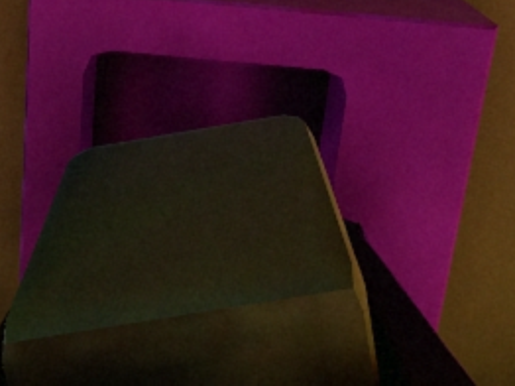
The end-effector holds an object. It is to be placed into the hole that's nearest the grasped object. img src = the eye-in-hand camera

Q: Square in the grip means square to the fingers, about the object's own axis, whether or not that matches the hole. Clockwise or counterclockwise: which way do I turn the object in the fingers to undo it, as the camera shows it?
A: clockwise

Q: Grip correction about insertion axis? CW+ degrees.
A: +9°

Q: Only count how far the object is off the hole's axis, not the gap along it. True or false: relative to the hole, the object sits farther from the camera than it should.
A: True

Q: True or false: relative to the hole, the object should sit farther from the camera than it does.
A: False

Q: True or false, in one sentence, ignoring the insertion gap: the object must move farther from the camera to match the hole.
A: False, it must not move farther from the camera.

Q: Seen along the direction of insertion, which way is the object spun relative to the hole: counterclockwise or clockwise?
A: It's spun counterclockwise.

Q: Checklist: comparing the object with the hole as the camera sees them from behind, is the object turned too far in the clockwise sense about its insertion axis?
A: No
